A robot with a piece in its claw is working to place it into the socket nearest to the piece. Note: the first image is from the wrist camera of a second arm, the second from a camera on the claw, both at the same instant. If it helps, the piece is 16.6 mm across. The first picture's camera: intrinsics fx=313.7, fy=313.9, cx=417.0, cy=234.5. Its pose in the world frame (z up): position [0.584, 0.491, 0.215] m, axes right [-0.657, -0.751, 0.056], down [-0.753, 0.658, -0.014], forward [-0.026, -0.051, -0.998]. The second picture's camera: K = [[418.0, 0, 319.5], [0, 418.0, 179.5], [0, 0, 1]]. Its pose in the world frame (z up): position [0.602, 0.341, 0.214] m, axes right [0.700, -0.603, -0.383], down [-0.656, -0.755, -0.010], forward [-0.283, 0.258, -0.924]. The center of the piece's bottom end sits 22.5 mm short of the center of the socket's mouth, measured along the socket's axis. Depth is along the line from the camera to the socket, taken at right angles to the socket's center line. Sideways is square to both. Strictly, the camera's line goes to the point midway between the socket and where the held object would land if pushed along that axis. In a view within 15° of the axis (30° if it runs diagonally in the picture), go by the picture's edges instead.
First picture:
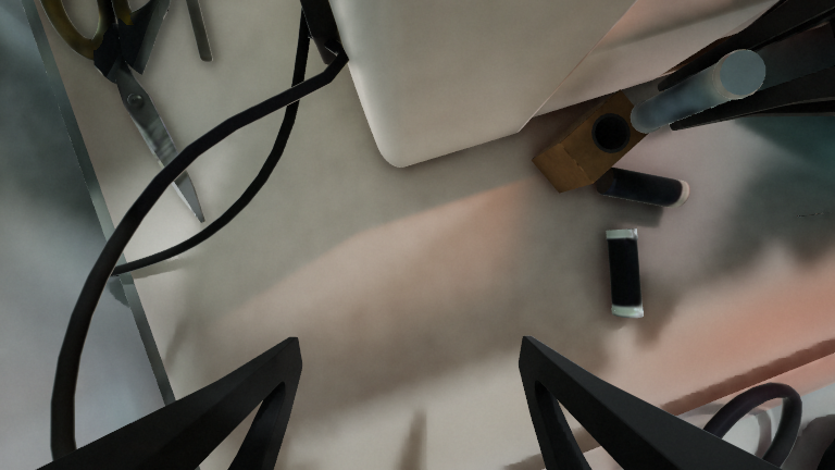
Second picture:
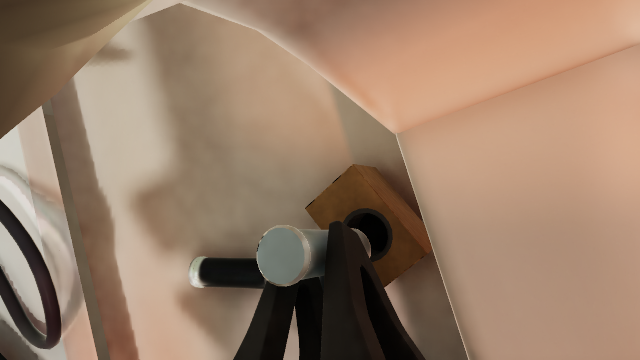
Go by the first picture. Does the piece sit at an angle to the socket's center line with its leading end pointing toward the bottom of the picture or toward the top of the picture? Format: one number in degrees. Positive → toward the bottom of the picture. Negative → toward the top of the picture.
-1

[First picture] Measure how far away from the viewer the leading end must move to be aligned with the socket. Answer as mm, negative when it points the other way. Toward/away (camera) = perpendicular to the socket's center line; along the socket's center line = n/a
-3.1

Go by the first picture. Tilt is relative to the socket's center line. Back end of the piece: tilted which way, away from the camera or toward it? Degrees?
Toward the camera, 8°
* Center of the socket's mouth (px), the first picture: [611, 133]
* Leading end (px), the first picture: [646, 117]
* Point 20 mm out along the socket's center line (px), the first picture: [636, 120]
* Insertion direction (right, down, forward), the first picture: [-0.06, 0.01, 1.00]
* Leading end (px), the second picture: [351, 250]
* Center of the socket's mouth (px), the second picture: [365, 235]
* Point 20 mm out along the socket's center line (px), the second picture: [351, 241]
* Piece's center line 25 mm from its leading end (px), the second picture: [321, 252]
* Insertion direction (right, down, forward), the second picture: [0.38, 0.01, 0.92]
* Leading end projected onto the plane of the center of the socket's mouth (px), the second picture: [367, 242]
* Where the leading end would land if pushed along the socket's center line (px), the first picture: [616, 132]
